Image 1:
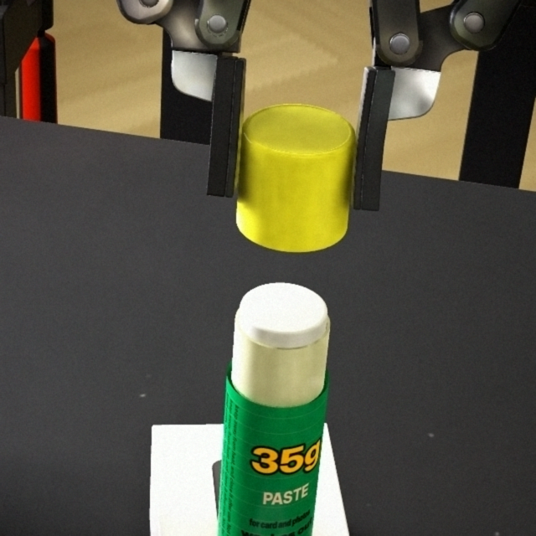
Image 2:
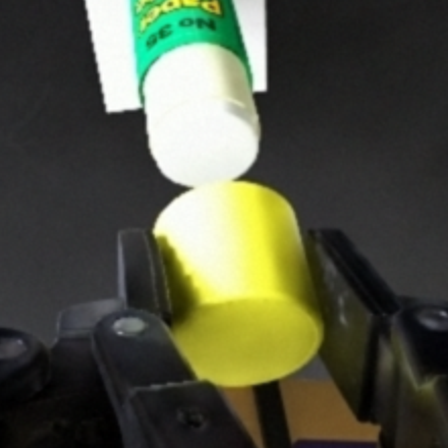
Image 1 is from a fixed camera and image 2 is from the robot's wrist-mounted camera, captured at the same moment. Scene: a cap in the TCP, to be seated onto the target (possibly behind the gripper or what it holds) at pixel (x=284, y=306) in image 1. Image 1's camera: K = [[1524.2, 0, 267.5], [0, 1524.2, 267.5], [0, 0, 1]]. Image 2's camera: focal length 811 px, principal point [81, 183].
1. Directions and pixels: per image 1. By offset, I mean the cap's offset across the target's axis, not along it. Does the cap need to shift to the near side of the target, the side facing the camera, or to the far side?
near
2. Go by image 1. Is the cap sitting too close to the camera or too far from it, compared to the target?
Too far
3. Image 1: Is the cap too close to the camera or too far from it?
Too far
